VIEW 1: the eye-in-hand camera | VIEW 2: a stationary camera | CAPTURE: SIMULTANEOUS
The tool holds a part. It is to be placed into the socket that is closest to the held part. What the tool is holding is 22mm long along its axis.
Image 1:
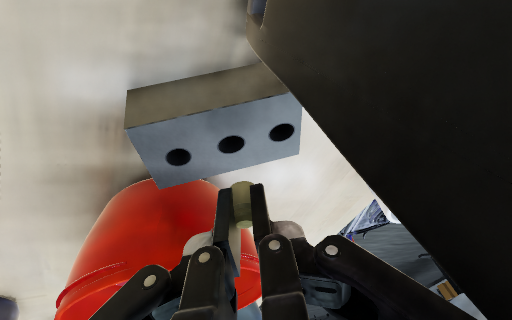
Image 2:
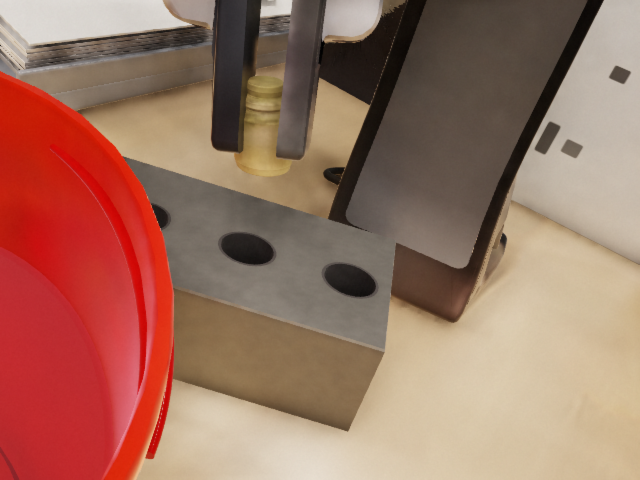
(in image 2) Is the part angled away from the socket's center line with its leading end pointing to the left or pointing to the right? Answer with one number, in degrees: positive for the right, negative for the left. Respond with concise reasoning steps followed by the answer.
Leading end at (263, 166)
20 mm back along its center line: (265, 89)
If it were straight, that would be at (279, 93)
The difference has a component of 14.7 px to the left
At about 4.32 px/mm, that's 14.7 / 4.32 = 3.4 mm
Its rear end leans asin(3.4 / 20) = 10° that way, so its leading end points to the right
Answer: 10

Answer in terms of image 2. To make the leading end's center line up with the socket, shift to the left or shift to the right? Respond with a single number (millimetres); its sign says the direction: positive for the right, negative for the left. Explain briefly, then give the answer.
Leading end at (263, 166), socket at (247, 248)
Gap along the axis ≈ 29.1 mm
Pushed straight in, it lands at (243, 254)
Its miss has a component of 2.8 px to the left
Scale that way ≈ 3.57 px/mm
Offset = 2.8 / 3.57 = 0.8 mm
Answer: 0.8

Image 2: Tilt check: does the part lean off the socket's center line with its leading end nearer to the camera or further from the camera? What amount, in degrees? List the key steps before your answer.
If it were straight, the part would be seen about 60° from end-on
It's seen about 64° from end-on
Its rear end leans 64 - 60 = 4° further from the camera, so its leading end points nearer to the camera
Answer: 4° nearer

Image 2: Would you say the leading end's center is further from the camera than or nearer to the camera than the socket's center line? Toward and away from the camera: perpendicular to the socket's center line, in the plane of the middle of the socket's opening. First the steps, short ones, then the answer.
Image 2: leading end at (263, 166), socket at (247, 248)
Image 1: leading end at (242, 187), socket at (231, 144)
Let g be the gap along the axis, d the offset away from image 2's camera, and s the offset to the right in image 2
s ≈ -0.8 mm
In image 2 it looks 21.0 mm out along the axis: 0.79 g + 0.62 d = 21.0
In image 1 it looks 22.7 mm out along the axis: 0.7 g - 0.71 d - 0.04 s = 22.7
Solving: g = 29.1 mm, d = -3.2 mm
Answer: Nearer
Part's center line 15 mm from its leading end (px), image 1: (244, 212)
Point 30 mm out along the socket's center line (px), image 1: (243, 184)
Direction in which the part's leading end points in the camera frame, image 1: [-0.08, -0.72, 0.69]
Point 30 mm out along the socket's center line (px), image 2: (268, 158)
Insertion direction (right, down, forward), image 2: [-0.25, 0.78, 0.58]
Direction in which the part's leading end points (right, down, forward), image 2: [-0.08, 0.83, 0.54]
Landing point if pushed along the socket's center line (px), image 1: (231, 148)

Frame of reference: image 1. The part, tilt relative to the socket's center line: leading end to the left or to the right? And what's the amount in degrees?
10° right

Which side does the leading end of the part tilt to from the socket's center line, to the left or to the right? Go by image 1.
Right
